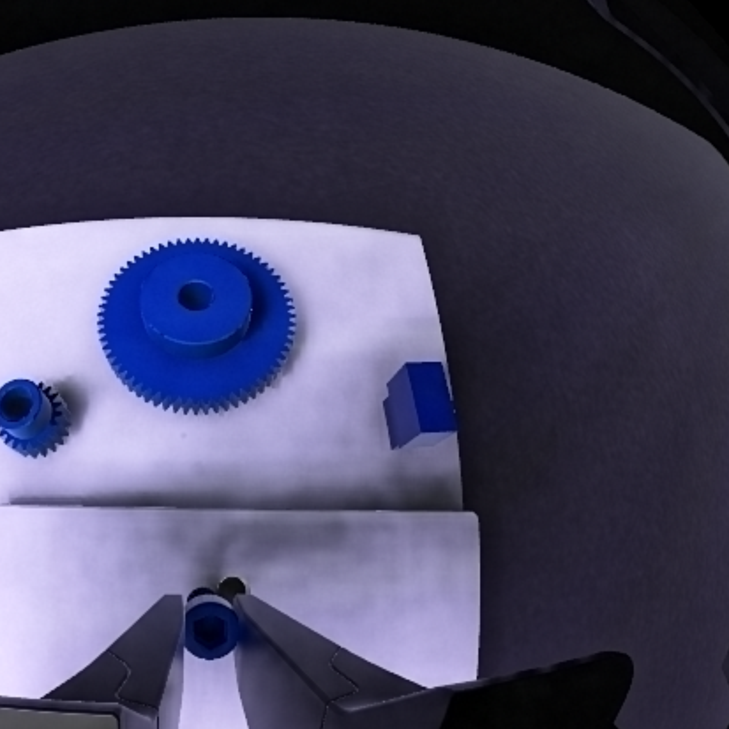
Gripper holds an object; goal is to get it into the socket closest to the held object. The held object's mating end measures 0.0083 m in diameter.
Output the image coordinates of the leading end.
(202, 602)
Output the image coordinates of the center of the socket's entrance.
(233, 593)
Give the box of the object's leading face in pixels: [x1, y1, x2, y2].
[186, 586, 218, 617]
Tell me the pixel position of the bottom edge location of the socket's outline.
(233, 610)
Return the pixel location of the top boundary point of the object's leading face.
(202, 586)
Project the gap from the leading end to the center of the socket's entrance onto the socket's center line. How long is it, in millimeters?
Can't tell exactly from nearly end-on: roughly 0 to 4 mm. A side view would settle it.
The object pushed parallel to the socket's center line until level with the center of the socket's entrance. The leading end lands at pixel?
(202, 601)
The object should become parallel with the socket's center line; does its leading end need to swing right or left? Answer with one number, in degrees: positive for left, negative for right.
-3.2
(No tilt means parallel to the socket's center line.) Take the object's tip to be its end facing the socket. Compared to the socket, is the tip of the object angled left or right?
Left.
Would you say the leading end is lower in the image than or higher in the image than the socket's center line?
lower
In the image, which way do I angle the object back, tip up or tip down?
Tip down
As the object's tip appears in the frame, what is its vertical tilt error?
Tip tilted up
